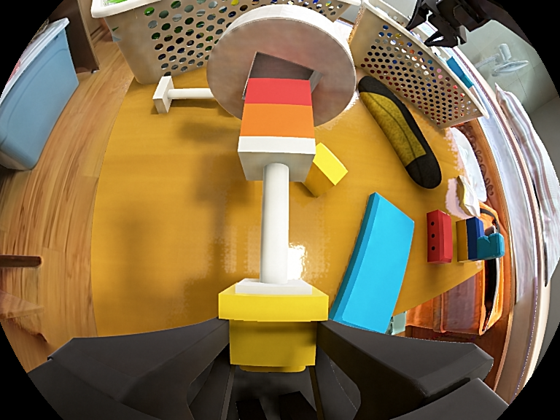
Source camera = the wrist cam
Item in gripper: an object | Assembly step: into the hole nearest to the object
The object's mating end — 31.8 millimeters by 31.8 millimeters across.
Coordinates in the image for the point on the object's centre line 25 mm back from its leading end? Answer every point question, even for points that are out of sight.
(277, 132)
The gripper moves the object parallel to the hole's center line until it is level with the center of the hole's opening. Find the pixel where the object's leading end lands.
(278, 94)
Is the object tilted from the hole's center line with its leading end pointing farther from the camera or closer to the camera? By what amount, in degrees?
3° closer
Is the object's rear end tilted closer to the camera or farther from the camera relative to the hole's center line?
Farther
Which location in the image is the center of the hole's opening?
(279, 85)
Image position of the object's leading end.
(278, 98)
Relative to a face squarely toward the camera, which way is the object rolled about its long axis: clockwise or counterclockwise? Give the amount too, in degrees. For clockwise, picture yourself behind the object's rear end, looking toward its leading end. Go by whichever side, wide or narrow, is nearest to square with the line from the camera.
0°
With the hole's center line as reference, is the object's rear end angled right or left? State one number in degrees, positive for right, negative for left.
+5
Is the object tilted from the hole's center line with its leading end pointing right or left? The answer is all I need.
Left
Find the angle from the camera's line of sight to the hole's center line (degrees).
39
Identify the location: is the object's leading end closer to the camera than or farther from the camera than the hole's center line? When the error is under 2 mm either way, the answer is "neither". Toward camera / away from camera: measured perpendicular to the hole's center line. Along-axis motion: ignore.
Farther
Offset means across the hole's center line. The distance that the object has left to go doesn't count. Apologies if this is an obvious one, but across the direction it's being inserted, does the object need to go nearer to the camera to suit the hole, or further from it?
nearer
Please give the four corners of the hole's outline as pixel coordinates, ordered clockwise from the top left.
(255, 51), (324, 74), (297, 114), (241, 99)
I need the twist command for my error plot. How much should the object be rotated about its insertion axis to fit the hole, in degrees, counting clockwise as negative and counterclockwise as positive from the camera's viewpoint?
-16°
